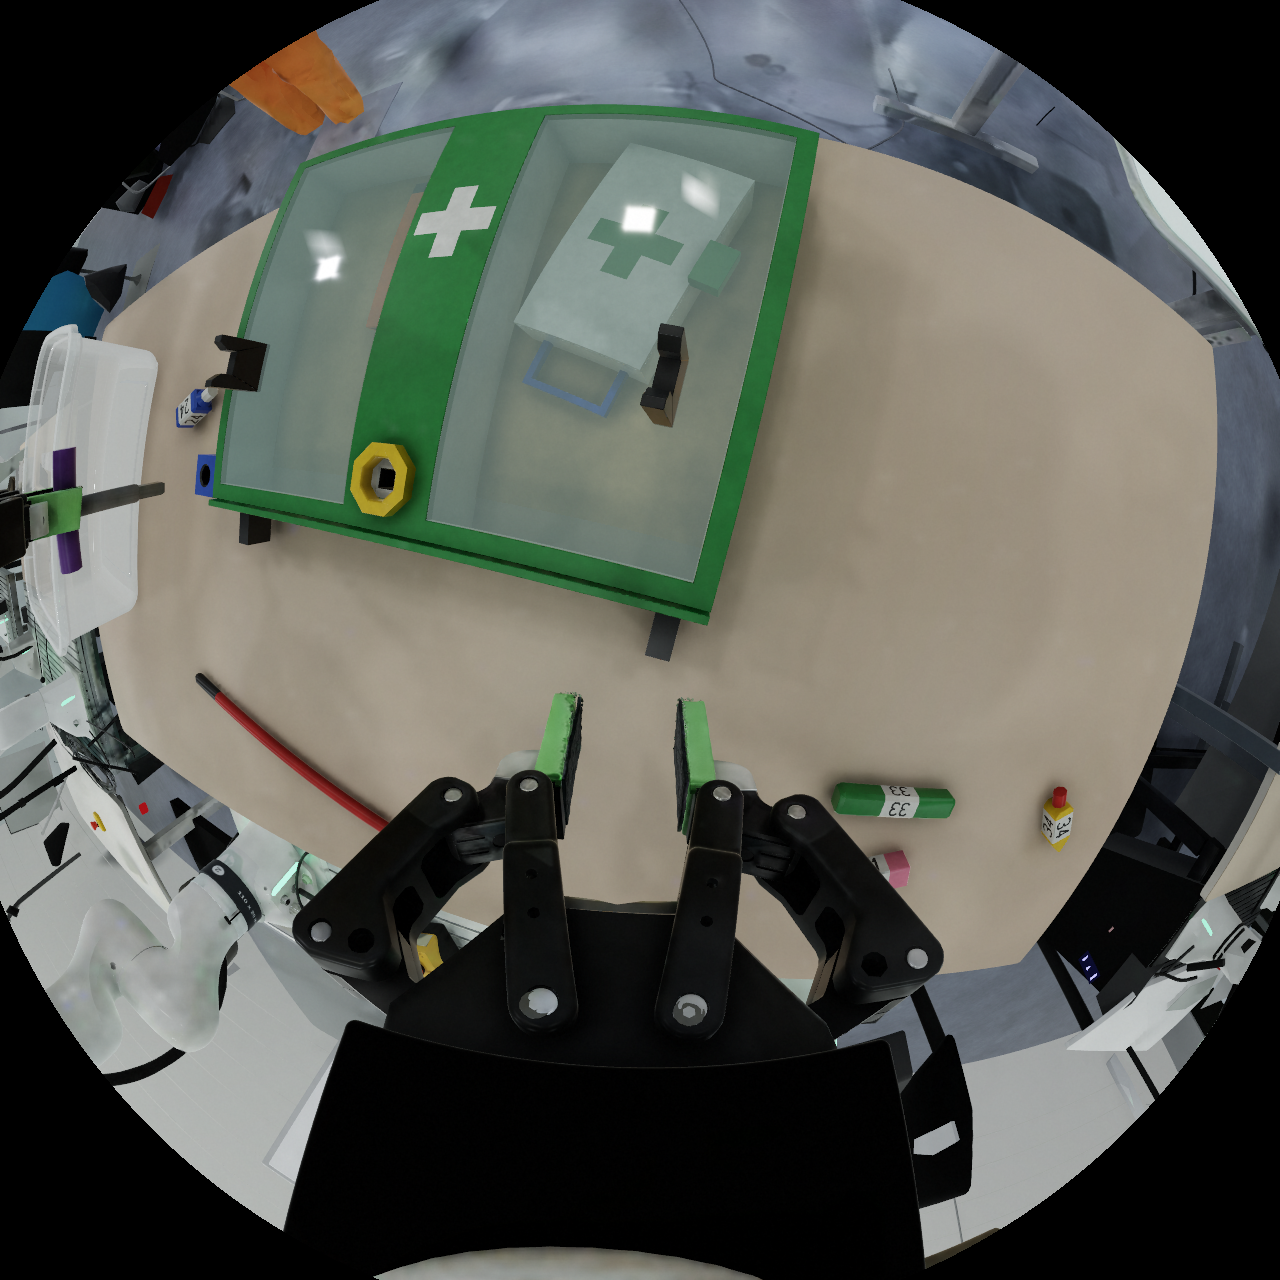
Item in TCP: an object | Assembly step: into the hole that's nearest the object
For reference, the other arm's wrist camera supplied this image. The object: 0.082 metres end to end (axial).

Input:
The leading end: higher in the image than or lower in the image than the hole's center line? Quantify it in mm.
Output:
lower, 5 mm

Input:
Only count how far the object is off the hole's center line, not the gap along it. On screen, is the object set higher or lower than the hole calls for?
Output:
lower

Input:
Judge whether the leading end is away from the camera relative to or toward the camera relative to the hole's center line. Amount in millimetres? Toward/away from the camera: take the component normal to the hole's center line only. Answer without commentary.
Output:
away, 1 mm

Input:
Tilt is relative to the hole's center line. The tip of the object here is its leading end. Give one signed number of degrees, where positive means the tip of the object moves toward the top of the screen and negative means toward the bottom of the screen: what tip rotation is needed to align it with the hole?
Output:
-4

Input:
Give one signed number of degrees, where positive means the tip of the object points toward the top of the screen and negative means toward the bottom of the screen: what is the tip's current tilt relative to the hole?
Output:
4
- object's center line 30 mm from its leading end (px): (125, 495)
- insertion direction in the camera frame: [0.14, -0.28, 0.95]
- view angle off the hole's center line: 60°
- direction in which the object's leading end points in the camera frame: [0.16, -0.35, 0.92]
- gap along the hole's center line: 35 mm
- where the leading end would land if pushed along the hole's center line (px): (203, 483)
